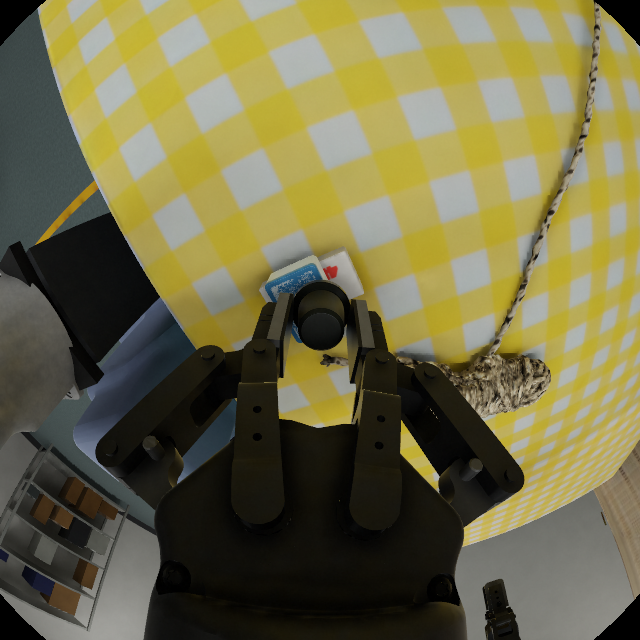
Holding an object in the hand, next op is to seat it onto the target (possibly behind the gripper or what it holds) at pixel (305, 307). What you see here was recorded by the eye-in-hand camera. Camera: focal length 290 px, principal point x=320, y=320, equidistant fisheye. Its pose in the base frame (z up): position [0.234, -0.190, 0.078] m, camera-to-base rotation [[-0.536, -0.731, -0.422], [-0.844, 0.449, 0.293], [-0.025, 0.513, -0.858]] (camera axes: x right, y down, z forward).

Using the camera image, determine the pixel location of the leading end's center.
x=320, y=307
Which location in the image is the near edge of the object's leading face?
x=323, y=279
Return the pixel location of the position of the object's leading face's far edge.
x=318, y=333
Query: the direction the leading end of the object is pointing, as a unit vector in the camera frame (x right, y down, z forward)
[0.00, -0.36, 0.93]
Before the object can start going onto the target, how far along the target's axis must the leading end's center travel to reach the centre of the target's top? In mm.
5 mm
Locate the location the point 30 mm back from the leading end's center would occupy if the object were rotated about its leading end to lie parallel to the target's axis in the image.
x=319, y=338
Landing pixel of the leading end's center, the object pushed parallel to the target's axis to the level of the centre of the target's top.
x=321, y=303
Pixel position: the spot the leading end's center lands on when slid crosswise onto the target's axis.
x=304, y=311
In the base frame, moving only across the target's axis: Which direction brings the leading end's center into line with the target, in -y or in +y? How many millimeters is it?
+y, 9 mm
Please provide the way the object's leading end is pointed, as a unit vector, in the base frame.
[-0.13, 0.11, -0.98]
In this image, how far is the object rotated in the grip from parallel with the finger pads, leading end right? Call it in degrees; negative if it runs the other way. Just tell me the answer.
0
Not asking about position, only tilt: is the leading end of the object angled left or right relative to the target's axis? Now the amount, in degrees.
0°
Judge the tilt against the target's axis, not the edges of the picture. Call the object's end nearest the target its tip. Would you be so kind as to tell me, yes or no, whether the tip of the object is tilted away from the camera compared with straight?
Yes
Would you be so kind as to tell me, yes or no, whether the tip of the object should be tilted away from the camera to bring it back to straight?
No
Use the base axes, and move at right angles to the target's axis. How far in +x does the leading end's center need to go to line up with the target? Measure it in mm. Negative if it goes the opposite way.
3
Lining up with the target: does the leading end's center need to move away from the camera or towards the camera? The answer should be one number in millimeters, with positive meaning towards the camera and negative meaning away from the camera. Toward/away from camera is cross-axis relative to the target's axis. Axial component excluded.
-3
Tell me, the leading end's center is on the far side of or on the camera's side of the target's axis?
camera's side
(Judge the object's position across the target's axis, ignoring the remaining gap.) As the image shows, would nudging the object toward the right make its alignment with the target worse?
Yes
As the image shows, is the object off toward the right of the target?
Yes
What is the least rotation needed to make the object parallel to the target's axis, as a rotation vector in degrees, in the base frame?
[-6, -8, 0]
